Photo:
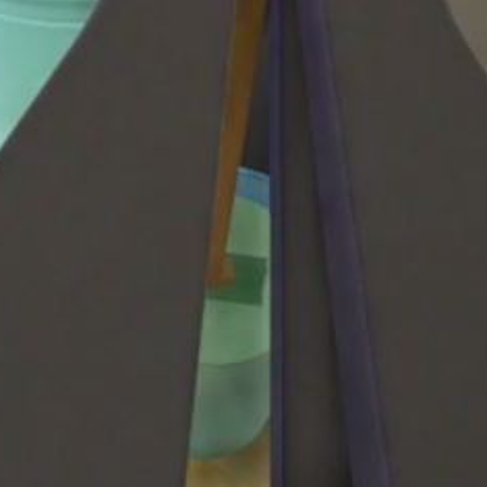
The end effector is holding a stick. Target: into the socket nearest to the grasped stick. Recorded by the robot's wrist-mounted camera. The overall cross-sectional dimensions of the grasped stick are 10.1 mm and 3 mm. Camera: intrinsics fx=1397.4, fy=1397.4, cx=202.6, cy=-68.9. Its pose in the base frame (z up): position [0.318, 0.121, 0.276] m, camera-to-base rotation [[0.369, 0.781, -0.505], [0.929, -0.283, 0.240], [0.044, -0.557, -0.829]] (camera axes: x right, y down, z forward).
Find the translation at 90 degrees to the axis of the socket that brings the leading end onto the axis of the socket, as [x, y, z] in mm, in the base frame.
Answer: [-3.3, 5.0, 0.0]
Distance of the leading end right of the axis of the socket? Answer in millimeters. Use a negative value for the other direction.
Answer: -2.8
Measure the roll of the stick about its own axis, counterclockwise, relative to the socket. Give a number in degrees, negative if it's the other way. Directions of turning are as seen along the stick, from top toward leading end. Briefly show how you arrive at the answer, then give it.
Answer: Across its leading end, its midline runs from [164, 284] to [232, 276]
Matched to the socket, that would run from [164, 276] to [232, 285]
So it's rolled about 15° counterclockwise
Answer: 15
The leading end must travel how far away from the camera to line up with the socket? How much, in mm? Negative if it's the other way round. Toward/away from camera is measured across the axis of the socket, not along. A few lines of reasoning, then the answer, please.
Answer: Leading end at [198, 280], socket at [218, 276]
Gap along the axis ≈ 11.4 mm
Pushed straight in, it lands at [195, 306]
Its miss has a component of 33.7 px towards the camera
Scale that way ≈ 6.32 px/mm
Offset = 33.7 / 6.32 = 5.3 mm
Answer: 5.3
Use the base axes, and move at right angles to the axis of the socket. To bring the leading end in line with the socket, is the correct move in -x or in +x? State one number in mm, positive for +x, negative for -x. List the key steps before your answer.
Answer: Move right ≈ 2.8 mm, along [0.49, 0.87, 0.00]
Move away from the camera ≈ 5.3 mm, along [-0.87, 0.49, 0.00]
x: 2.8 × 0.49 + 5.3 × -0.87 = -3.2 mm
Answer: -3.2
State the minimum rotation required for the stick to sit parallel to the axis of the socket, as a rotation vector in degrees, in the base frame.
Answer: [0, 0, 0]
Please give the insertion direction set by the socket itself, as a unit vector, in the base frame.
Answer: [0.00, 0.00, -1.00]
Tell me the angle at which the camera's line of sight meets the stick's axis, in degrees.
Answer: 19
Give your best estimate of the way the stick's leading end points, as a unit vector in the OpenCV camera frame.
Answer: [-0.04, 0.55, 0.83]
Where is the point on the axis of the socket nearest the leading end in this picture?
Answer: [222, 248]
